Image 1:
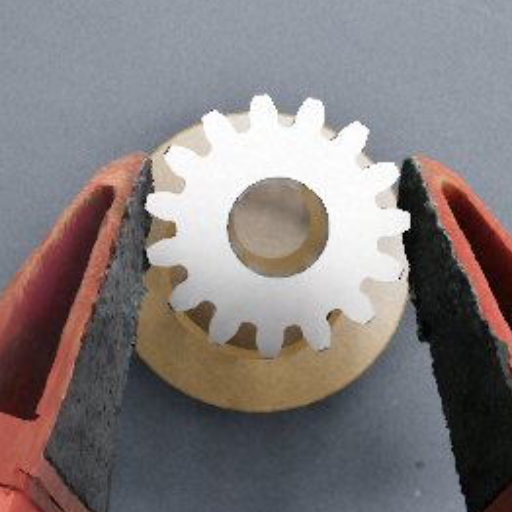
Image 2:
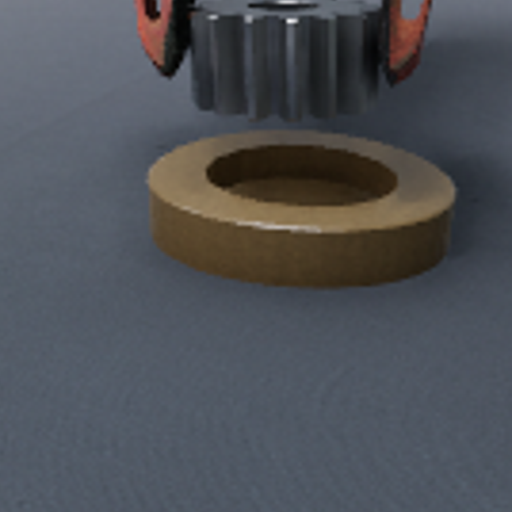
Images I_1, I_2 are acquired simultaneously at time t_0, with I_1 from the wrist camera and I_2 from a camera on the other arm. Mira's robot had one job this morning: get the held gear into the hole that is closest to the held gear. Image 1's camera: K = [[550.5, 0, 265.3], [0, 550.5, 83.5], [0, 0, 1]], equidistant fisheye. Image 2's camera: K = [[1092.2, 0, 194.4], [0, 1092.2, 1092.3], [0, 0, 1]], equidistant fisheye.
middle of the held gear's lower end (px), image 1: [272, 220]
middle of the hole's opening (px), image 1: [257, 264]
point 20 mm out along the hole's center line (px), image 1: [254, 271]
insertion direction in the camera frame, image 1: [0.02, 0.25, 0.97]
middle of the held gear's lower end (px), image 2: [286, 101]
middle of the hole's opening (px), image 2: [302, 173]
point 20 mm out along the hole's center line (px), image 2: [304, 104]
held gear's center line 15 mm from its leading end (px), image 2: [284, 44]
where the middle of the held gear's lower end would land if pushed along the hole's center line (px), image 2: [284, 186]
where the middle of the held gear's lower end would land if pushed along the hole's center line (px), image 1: [272, 221]

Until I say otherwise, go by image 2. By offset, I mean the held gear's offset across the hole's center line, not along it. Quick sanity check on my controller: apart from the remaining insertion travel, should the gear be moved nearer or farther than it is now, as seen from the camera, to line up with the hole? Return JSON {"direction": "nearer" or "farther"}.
{"direction": "farther"}

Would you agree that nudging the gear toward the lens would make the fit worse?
Yes

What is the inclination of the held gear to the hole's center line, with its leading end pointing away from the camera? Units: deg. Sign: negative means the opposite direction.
-3

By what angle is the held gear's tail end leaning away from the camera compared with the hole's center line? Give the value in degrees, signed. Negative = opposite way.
3

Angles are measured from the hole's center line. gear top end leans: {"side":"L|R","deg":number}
{"side":"L","deg":2}

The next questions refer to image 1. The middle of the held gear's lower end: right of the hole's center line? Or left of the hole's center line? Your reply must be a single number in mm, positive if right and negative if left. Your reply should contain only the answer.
4
